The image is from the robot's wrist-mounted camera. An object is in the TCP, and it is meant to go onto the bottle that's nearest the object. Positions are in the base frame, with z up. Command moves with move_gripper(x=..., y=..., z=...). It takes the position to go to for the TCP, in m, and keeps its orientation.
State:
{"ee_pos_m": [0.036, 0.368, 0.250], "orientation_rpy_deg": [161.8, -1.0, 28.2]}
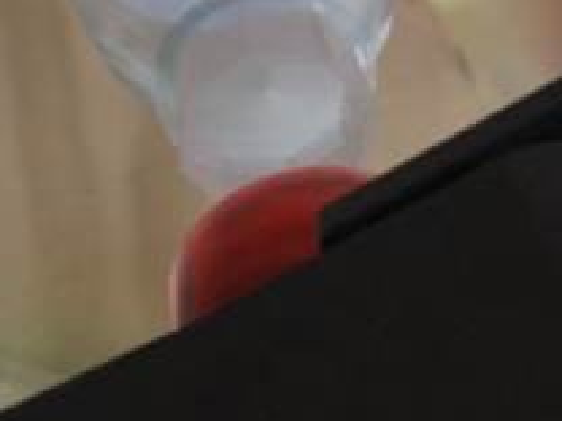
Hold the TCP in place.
move_gripper(x=0.036, y=0.368, z=0.250)
